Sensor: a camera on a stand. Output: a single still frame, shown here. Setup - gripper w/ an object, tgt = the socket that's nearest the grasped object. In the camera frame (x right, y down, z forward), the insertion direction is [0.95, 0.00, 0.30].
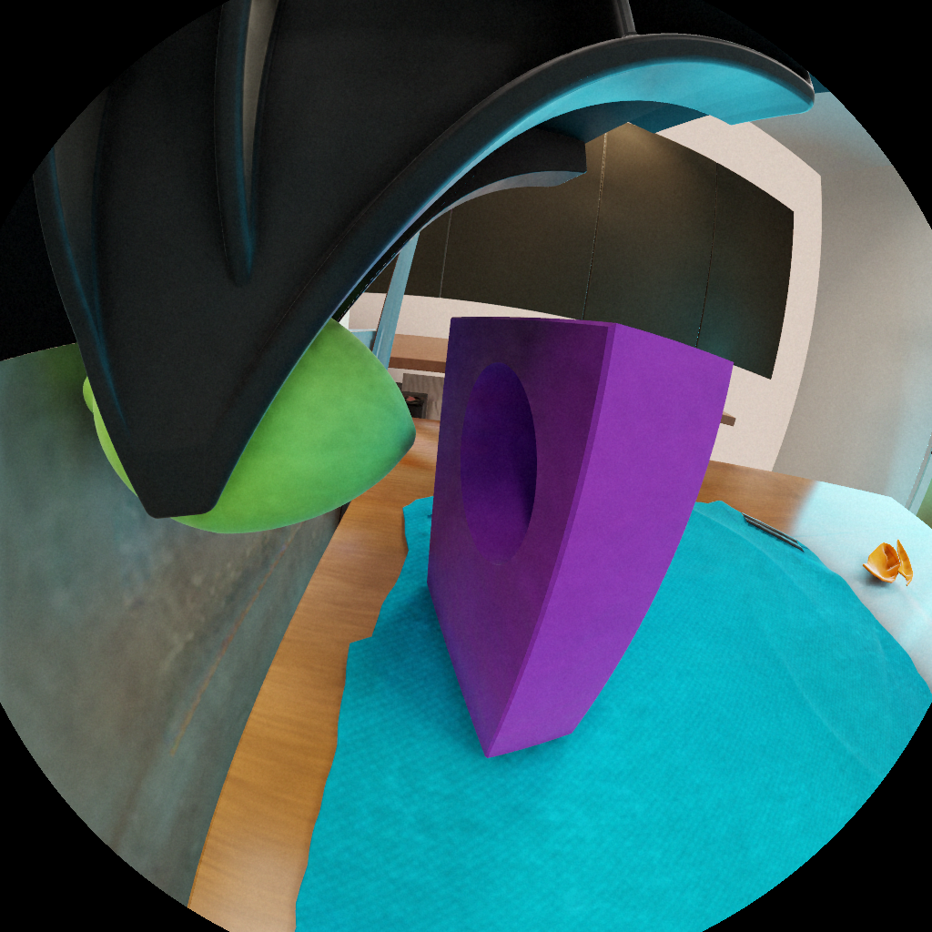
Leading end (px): [415, 437]
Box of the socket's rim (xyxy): [460, 363, 536, 564]
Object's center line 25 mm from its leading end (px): [292, 417]
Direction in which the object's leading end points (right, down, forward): [0.92, 0.14, 0.36]
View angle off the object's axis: 78°
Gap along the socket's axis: 15.0 mm
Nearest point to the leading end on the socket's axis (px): [417, 463]
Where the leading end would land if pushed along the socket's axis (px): [485, 438]
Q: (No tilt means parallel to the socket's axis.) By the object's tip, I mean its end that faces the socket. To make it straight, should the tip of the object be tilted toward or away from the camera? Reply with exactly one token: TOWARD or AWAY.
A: TOWARD
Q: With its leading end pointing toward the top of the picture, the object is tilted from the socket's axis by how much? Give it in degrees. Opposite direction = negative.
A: -9
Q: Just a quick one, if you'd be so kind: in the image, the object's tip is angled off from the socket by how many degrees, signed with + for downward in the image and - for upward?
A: +9°
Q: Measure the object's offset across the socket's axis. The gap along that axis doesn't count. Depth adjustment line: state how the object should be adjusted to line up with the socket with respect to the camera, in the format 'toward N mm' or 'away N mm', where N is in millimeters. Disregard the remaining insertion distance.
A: toward 2.1 mm
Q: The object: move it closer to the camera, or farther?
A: Closer
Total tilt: 9°
